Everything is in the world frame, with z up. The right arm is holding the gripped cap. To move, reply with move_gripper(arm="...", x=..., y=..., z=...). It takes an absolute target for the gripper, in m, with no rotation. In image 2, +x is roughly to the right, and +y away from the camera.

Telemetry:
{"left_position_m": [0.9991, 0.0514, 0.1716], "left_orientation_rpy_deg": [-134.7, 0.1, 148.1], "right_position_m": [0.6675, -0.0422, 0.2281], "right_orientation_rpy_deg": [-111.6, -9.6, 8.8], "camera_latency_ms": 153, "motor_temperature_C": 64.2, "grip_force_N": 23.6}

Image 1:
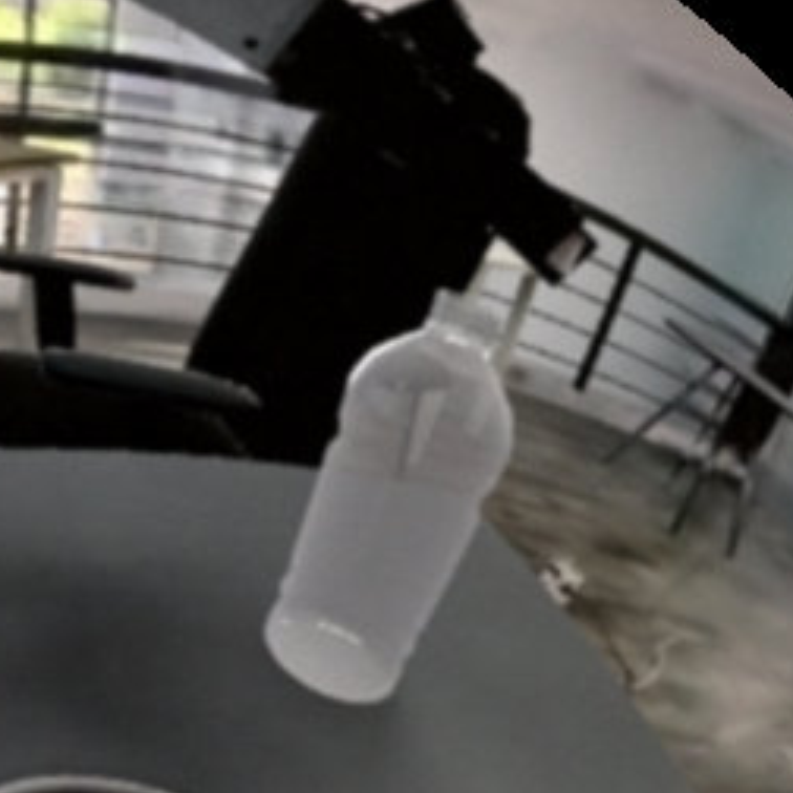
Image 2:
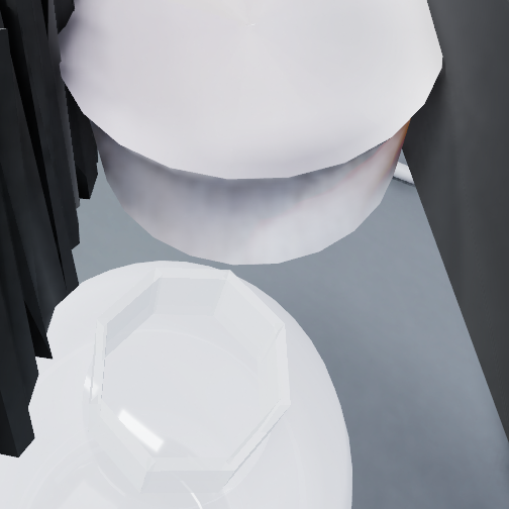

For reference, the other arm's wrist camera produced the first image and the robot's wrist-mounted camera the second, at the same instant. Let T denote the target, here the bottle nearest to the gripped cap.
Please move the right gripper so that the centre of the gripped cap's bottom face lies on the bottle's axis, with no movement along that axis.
move_gripper(arm="right", x=0.6674, y=-0.0566, z=0.2281)
